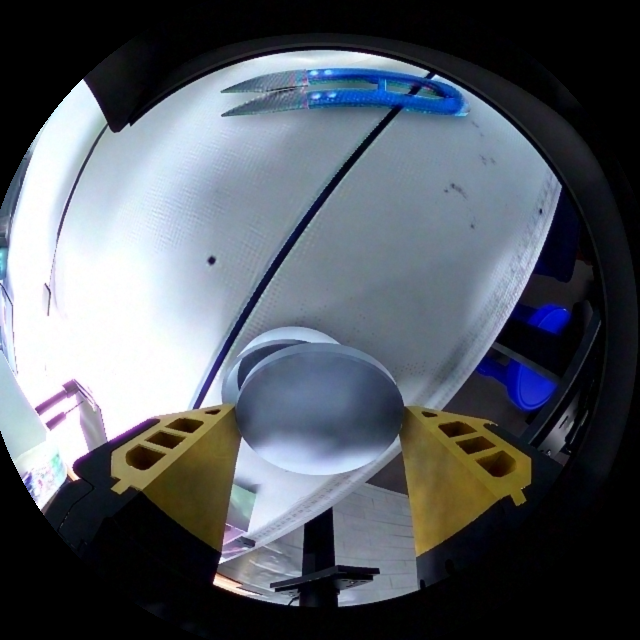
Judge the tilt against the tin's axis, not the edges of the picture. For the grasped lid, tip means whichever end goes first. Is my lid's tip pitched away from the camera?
No.
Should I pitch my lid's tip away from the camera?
Yes.
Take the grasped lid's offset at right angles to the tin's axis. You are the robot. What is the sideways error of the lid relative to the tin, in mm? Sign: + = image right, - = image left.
+12.3 mm
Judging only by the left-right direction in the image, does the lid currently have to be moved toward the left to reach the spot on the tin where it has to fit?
Yes
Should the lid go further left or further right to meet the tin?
left
